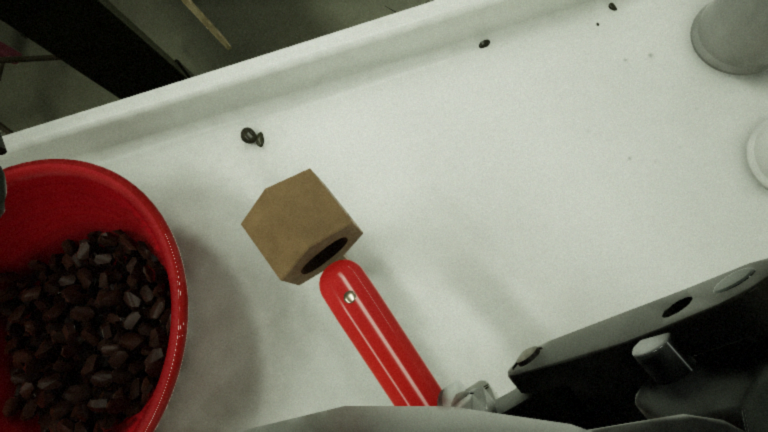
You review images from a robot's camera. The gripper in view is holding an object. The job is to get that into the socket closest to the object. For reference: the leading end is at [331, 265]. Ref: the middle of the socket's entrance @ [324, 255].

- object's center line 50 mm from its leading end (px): [407, 382]
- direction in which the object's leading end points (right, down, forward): [-0.55, -0.71, 0.44]
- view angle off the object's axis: 65°
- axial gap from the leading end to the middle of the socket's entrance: 4.0 mm
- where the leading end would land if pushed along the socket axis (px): [325, 257]

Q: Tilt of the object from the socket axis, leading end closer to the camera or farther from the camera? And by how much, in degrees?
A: farther, 10°

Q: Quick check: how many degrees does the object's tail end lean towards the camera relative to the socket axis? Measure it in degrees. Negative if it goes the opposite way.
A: 10

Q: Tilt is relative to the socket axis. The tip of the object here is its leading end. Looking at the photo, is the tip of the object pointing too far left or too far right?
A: It's pointing too far right.

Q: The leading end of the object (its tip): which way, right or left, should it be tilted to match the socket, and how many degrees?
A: Left, 3°
